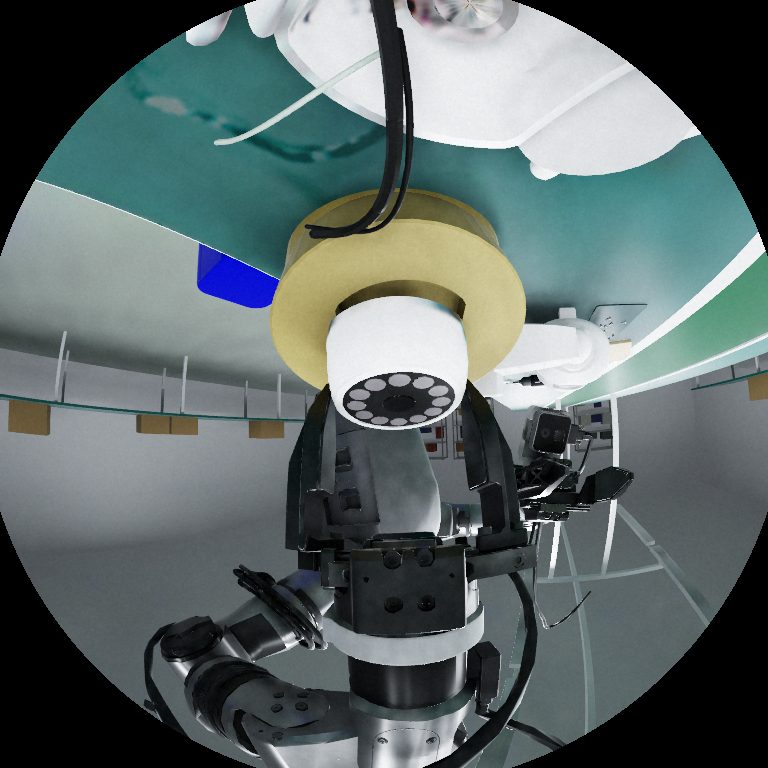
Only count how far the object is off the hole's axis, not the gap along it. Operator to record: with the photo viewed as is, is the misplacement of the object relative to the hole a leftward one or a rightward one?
Leftward
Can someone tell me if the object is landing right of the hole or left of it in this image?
It's landing left of it.
